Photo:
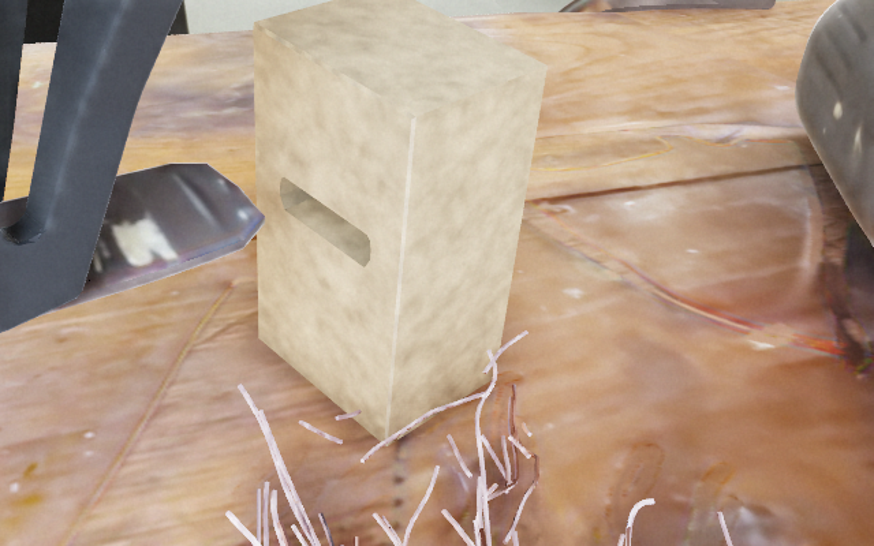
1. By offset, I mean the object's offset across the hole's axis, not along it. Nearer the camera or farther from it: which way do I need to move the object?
Farther from it.
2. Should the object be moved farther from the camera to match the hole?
Yes
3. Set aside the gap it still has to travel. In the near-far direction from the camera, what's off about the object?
It's too near the camera.
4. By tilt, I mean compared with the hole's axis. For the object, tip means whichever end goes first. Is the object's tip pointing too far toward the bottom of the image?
Yes
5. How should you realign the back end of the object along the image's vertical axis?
Tilt it down
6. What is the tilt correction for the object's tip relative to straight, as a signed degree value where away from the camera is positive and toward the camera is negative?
-4.0°
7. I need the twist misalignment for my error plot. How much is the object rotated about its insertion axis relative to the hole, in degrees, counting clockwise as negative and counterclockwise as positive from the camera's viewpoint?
-13.2°
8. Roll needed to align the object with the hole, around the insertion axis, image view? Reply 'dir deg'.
ccw 13.2
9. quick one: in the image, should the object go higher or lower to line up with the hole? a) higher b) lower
b
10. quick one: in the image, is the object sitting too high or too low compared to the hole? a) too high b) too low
a
